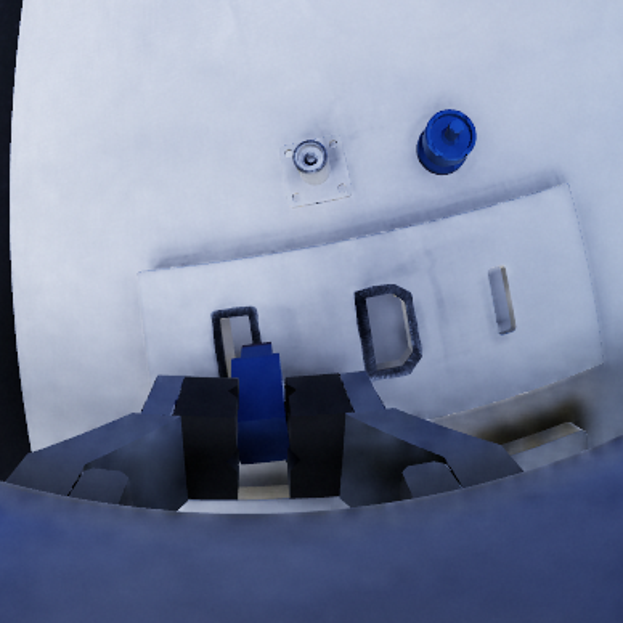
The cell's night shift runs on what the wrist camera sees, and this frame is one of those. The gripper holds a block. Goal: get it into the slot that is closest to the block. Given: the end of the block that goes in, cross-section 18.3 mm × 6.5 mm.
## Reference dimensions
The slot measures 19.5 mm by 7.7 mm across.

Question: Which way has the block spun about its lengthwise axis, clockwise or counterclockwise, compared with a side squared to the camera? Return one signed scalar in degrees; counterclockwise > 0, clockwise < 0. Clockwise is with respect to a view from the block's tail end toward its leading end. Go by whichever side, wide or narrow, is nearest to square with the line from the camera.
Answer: 7.2
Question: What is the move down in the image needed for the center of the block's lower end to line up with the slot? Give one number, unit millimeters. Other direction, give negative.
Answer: -4
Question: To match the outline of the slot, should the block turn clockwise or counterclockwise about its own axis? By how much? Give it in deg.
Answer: counterclockwise, 1.6 degrees
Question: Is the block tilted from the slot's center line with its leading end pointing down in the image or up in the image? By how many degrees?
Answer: up, 13.8 degrees
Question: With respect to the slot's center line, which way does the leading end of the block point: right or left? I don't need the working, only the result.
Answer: left
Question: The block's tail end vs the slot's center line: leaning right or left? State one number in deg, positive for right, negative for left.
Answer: 10.6
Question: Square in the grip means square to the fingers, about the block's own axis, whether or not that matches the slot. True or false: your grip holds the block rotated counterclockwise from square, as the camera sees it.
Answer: True
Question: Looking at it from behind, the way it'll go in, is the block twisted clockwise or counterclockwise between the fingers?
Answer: counterclockwise
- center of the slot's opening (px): (239, 354)
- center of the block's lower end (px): (262, 379)
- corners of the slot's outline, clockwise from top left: (218, 318), (248, 314), (259, 389), (229, 391)
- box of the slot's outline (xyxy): [218, 314, 259, 391]
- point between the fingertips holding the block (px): (262, 405)
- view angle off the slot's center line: 16.0 degrees
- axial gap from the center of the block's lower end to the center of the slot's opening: 11 mm
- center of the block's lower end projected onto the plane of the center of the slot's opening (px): (270, 370)
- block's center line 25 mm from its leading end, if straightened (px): (235, 407)
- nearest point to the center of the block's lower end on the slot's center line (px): (228, 361)
